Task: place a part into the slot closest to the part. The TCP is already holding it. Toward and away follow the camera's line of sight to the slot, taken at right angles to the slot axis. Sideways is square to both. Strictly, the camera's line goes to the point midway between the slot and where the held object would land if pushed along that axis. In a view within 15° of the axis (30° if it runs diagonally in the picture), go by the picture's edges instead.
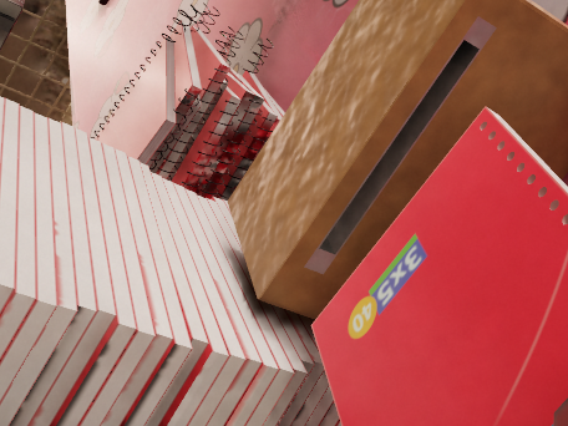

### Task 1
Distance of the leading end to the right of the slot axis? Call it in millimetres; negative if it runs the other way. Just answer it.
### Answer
-10.0
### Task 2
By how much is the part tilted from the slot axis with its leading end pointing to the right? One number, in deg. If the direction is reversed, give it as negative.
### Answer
1
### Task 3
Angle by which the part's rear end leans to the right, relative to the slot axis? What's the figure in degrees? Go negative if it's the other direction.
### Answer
-1
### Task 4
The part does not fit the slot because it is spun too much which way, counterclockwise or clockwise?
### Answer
clockwise
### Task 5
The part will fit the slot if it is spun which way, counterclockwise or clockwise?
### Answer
counterclockwise
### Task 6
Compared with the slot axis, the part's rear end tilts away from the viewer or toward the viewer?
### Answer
toward
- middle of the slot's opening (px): (397, 151)
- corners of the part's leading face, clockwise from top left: (485, 106), (500, 116), (326, 332), (311, 325)
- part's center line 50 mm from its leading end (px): (464, 333)
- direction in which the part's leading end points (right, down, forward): [-0.25, -0.40, 0.88]
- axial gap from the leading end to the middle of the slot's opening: 32.5 mm
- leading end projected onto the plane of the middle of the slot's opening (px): (368, 166)
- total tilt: 5 degrees
